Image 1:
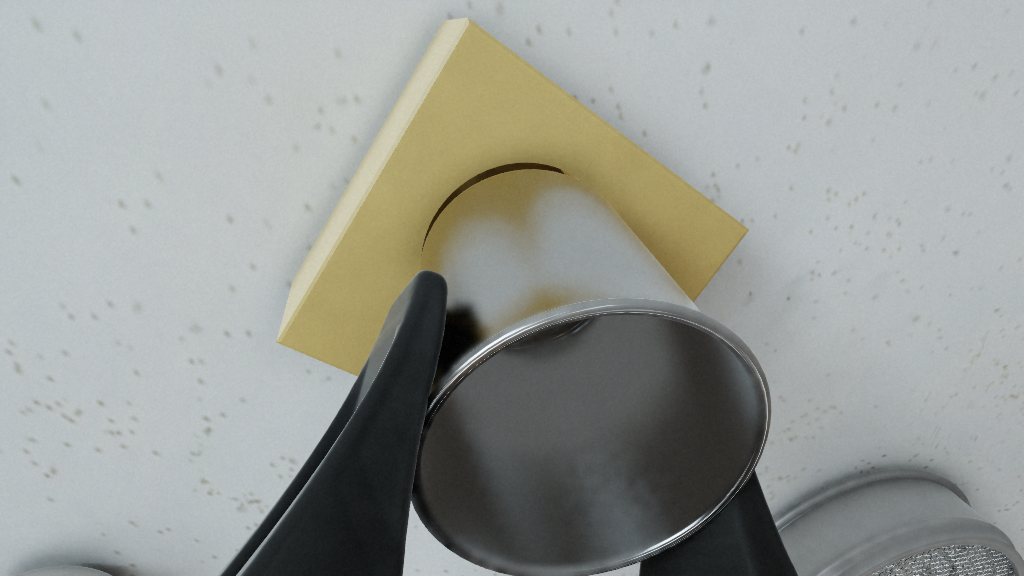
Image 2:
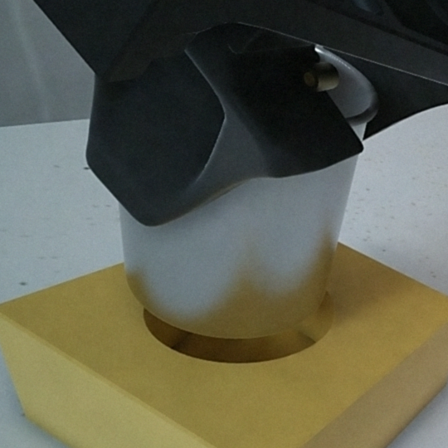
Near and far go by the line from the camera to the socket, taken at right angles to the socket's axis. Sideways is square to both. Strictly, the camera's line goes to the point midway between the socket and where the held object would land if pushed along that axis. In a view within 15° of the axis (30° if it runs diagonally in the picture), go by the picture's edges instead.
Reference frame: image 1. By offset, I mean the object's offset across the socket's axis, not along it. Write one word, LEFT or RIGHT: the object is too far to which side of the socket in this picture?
LEFT

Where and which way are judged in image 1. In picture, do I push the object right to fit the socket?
Yes

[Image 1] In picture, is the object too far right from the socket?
No

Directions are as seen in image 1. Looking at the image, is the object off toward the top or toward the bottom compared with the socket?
It's off toward the top of the image.

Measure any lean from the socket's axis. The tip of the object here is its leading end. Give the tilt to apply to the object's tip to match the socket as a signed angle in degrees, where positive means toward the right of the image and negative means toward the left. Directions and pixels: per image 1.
-4.7°

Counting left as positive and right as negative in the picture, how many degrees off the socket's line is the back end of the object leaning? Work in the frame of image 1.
4.7°

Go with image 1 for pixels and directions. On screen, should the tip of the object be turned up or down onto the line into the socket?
down

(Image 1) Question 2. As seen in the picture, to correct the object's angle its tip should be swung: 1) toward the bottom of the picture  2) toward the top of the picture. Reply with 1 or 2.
1

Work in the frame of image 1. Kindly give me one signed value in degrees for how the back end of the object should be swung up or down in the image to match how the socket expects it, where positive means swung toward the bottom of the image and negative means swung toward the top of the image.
-6.2°
